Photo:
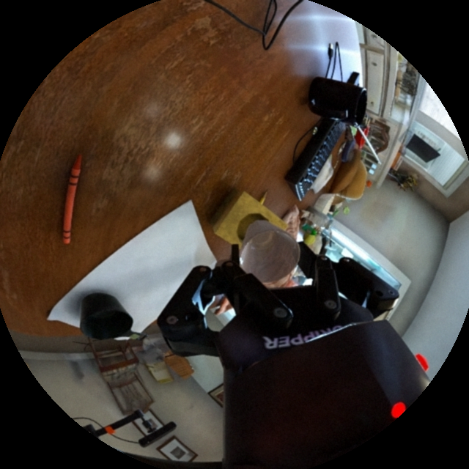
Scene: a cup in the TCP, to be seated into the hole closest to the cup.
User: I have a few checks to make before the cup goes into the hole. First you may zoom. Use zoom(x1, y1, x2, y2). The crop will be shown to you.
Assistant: zoom(200, 180, 300, 280)
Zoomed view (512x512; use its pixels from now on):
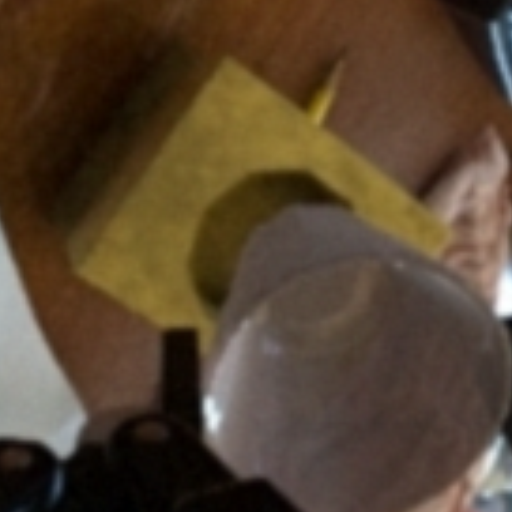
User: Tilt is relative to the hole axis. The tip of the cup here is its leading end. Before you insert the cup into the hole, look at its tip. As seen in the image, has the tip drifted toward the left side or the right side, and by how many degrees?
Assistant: The right side, 7.6 degrees
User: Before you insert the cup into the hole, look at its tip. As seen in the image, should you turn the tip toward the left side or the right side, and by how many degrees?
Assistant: The left side, 7.6 degrees
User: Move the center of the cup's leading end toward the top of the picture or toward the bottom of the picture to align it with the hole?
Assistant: down
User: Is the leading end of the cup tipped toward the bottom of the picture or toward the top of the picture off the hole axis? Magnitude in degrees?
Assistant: up, 9.5°
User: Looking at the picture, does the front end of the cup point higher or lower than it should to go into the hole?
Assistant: higher
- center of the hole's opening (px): (278, 258)
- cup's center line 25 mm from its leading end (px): (329, 321)
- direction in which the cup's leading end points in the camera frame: [-0.03, -0.42, 0.91]
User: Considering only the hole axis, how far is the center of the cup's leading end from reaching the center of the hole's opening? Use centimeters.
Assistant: Hard to tell from this far: probably 1 to 3.4 cm. A closer look would help.
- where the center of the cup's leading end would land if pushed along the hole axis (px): (285, 251)
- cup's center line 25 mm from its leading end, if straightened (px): (346, 302)
